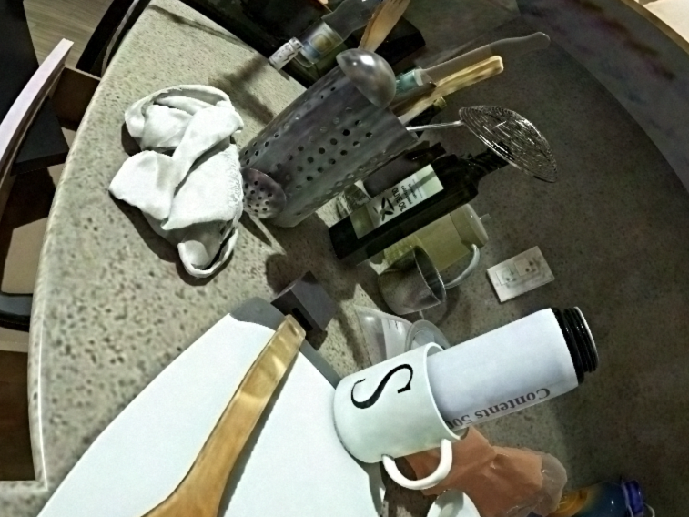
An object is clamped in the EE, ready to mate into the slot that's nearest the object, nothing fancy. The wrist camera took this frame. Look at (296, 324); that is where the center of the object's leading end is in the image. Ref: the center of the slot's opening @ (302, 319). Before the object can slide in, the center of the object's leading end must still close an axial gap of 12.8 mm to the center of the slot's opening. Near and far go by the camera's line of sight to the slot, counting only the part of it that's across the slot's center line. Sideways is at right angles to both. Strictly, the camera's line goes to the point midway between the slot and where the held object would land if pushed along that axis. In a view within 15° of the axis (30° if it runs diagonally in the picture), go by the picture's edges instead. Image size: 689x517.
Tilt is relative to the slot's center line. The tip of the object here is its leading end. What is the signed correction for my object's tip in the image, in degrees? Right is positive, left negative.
3°
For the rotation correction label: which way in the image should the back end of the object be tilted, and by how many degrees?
Left, 3°
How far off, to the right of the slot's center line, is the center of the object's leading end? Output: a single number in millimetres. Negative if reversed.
-2
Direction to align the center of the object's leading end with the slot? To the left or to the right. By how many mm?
2 mm right
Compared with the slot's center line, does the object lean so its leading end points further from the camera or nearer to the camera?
further
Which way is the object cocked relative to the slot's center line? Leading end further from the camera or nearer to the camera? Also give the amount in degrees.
15° further
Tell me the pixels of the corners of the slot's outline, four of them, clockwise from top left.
(291, 310), (296, 306), (313, 328), (308, 331)
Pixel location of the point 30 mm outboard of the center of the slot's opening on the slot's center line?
(289, 336)
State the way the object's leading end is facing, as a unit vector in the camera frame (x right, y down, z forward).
[0.07, -0.36, 0.93]
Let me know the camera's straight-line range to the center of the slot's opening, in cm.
31.8 cm
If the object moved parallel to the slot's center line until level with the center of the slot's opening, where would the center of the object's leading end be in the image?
(301, 317)
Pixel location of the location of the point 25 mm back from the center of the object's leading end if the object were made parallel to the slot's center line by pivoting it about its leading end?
(284, 339)
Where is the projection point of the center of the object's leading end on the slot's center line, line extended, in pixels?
(296, 326)
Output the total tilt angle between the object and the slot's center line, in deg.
15
